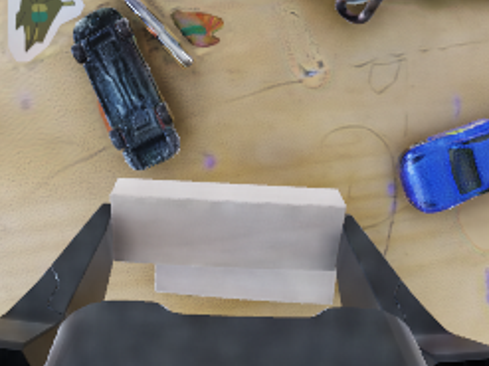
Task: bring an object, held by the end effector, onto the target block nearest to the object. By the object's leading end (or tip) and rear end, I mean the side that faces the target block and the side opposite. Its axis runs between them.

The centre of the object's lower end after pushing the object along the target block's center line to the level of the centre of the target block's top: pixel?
(230, 202)
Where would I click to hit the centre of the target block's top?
(245, 272)
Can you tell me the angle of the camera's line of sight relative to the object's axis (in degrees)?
26.6°
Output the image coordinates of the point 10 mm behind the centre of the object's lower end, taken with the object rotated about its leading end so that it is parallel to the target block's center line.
(224, 222)
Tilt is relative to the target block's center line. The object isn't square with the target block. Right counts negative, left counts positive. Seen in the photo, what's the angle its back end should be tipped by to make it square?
3.7°
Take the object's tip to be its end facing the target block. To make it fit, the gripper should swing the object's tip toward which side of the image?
Right
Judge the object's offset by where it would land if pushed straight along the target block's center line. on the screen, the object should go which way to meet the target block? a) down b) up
a
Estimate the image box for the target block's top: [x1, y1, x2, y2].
[153, 235, 340, 306]
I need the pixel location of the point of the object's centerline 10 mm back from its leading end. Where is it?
(226, 229)
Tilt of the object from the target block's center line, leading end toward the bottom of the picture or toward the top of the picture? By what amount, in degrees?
up, 15.0°
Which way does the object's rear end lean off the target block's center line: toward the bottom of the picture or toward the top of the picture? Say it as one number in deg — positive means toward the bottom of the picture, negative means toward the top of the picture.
15.0
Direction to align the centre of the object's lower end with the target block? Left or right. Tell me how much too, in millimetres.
right, 6.1 mm
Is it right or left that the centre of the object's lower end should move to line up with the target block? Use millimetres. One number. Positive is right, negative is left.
6.1
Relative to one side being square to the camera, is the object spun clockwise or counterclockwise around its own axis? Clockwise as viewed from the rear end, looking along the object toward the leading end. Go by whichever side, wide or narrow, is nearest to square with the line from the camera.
clockwise
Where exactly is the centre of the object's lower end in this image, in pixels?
(226, 216)
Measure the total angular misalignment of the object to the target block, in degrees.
15.5°
